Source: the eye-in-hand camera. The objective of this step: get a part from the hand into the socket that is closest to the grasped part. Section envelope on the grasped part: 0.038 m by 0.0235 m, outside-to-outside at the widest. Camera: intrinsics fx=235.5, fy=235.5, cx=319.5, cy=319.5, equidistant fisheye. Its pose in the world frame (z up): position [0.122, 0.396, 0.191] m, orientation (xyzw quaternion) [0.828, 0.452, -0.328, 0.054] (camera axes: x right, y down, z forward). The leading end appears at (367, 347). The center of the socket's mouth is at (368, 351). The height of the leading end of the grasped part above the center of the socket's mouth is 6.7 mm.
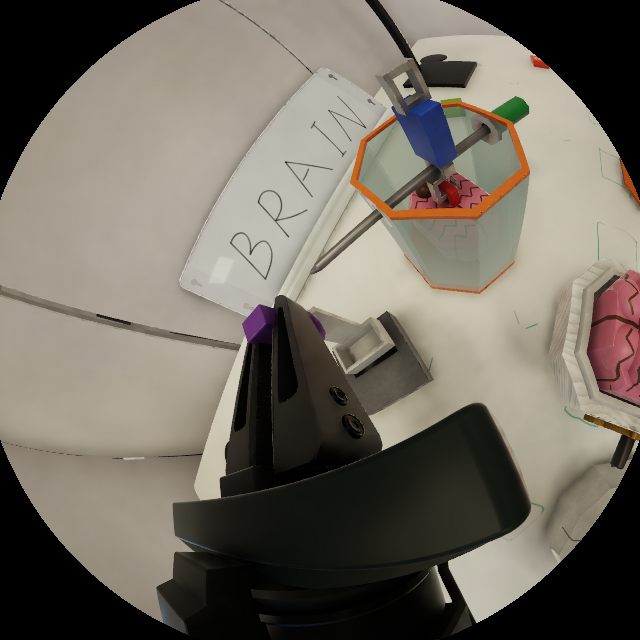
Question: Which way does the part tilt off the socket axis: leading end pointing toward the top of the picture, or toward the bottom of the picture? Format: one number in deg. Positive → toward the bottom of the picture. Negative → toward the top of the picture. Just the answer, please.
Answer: -1
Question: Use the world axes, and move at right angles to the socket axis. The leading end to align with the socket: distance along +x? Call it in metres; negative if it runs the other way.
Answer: +0.0006
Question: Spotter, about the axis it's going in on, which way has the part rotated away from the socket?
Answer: Counterclockwise
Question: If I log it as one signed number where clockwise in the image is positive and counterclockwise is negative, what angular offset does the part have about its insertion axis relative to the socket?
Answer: -2°
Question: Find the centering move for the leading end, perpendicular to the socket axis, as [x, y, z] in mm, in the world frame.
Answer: [0.6, -3.0, 0.0]
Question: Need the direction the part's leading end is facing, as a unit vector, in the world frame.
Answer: [-0.02, 0.02, -1.00]
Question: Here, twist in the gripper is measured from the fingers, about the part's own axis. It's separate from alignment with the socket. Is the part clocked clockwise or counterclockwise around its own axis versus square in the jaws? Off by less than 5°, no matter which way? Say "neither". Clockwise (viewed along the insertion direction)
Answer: neither
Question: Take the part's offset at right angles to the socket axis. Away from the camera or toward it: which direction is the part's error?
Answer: Toward the camera.
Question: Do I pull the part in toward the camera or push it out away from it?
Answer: Push it out away from the camera, 1.7 mm.
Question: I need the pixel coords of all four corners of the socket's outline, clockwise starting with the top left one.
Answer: (342, 351), (381, 323), (397, 351), (355, 378)
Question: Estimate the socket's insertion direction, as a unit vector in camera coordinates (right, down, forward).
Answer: [0.59, 0.21, 0.78]
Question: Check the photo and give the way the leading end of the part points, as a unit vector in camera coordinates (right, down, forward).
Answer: [0.60, 0.18, 0.78]
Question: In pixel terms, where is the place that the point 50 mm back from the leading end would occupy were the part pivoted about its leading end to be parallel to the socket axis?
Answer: (331, 338)
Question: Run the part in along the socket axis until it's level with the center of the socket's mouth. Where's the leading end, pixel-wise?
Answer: (371, 348)
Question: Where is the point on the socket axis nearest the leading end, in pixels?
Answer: (365, 350)
